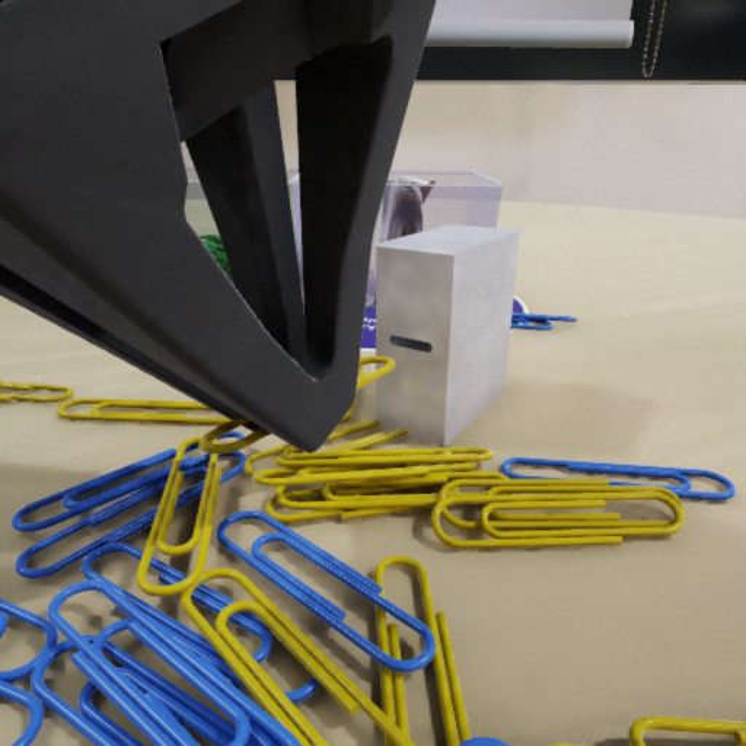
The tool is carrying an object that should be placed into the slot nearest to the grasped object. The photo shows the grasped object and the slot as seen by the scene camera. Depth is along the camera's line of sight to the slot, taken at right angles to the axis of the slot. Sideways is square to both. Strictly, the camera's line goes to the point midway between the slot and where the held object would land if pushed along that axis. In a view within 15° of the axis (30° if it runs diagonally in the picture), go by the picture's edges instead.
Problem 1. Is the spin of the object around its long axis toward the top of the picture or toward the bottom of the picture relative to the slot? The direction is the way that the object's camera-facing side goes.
Up
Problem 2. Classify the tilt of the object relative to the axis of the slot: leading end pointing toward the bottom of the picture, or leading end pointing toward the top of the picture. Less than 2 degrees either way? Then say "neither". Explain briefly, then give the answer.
Leading end at [383, 359]
50 mm back along its center line: [211, 450]
If it were straight, that would be at [212, 453]
The difference has a component of 3.5 px toward the top of the picture
At about 6.39 px/mm, that's 3.5 / 6.39 = 0.5 mm
Its back end leans asin(0.5 / 50) = 1° that way, so its leading end points toward the bottom of the picture
Answer: neither
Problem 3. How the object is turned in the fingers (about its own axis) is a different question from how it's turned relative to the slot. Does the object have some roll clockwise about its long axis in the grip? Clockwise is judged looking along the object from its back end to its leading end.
No
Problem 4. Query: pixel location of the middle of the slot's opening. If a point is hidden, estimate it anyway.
[410, 343]
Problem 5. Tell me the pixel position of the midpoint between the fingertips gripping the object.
[306, 417]
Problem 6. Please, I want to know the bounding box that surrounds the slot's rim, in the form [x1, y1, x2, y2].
[389, 335, 432, 352]
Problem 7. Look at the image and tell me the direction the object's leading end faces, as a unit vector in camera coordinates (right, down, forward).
[0.55, -0.30, 0.78]
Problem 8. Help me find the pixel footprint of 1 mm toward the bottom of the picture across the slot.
4.2
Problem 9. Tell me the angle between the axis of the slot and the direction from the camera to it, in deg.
35 degrees
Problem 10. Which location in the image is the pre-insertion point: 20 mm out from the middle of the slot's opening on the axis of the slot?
[363, 369]
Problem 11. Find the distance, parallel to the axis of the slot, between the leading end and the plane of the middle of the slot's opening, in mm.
12.5 mm
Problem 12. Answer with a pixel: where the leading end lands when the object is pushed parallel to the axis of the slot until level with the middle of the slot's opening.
[411, 343]
